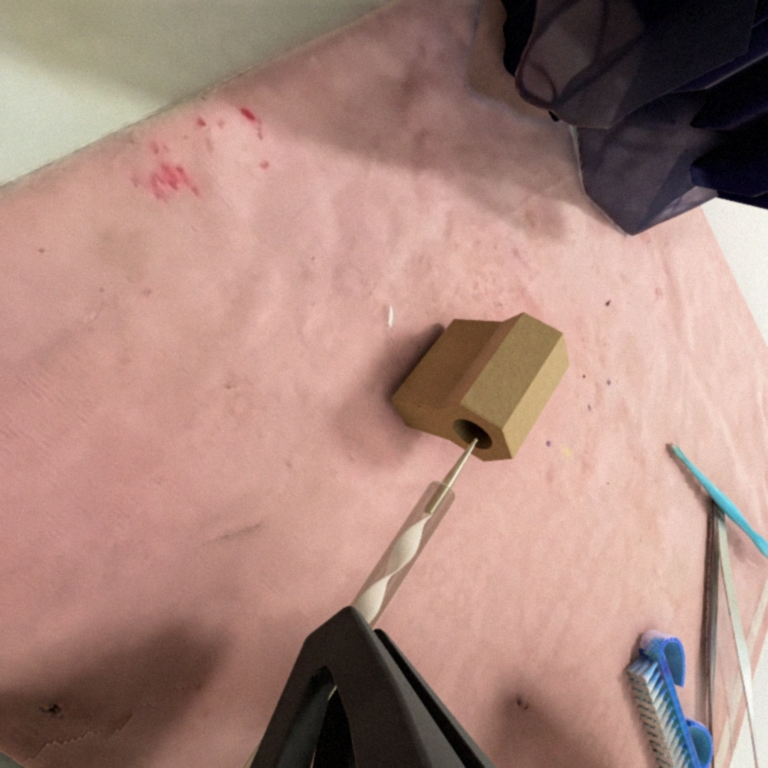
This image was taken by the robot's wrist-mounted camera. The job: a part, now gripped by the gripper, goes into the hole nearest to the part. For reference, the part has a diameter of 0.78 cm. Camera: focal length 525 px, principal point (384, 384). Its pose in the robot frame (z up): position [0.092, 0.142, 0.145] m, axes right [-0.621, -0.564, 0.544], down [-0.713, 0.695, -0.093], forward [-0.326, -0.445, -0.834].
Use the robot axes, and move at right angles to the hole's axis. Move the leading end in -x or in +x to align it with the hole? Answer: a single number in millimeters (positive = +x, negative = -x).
-3.6
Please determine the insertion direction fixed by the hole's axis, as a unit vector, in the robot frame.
[0.00, -1.00, 0.00]
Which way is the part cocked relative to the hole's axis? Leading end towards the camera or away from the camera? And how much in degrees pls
towards, 6°
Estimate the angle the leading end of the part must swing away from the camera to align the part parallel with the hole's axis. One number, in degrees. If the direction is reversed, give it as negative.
6
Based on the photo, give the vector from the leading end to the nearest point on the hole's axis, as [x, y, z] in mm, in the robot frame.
[-3.6, 0.0, -8.3]
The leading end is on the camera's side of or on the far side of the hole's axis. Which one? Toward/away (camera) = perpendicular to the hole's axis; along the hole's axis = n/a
camera's side
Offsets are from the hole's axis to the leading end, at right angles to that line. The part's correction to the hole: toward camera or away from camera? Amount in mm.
Away from camera, 8.8 mm.
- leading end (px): (476, 438)
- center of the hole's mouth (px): (472, 434)
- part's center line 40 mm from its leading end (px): (394, 565)
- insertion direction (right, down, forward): [0.56, -0.70, 0.45]
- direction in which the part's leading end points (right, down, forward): [0.57, -0.74, 0.36]
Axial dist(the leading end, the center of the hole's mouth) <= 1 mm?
no
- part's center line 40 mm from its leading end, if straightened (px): (395, 562)
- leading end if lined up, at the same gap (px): (463, 447)
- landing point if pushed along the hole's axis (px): (485, 425)
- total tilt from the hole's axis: 6°
